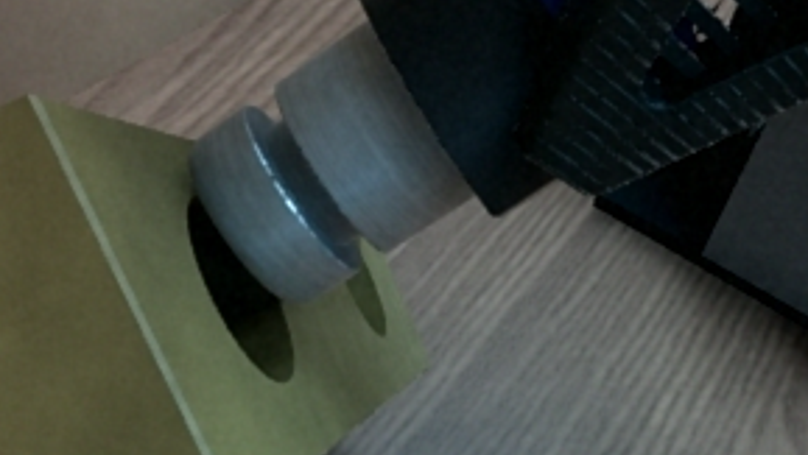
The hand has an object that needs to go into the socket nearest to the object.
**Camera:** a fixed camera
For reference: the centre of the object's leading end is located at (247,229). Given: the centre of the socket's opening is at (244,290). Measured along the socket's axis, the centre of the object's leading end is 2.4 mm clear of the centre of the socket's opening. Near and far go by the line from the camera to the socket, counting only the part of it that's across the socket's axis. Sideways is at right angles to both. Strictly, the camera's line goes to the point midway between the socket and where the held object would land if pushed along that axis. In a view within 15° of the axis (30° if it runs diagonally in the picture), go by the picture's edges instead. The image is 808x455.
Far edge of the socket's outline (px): (269,277)
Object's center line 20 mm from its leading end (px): (365,149)
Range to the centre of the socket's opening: 14.5 cm
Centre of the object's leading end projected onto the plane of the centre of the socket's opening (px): (232,235)
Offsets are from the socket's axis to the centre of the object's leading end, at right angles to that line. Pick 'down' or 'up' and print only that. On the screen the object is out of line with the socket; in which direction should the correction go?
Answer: down
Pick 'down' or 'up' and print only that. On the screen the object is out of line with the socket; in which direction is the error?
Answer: up
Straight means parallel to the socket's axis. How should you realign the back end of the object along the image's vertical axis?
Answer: Tilt it down
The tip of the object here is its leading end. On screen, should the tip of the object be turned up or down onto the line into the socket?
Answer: up
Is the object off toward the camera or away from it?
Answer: away
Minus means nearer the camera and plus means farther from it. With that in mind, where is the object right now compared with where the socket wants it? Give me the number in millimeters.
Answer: +6.2 mm
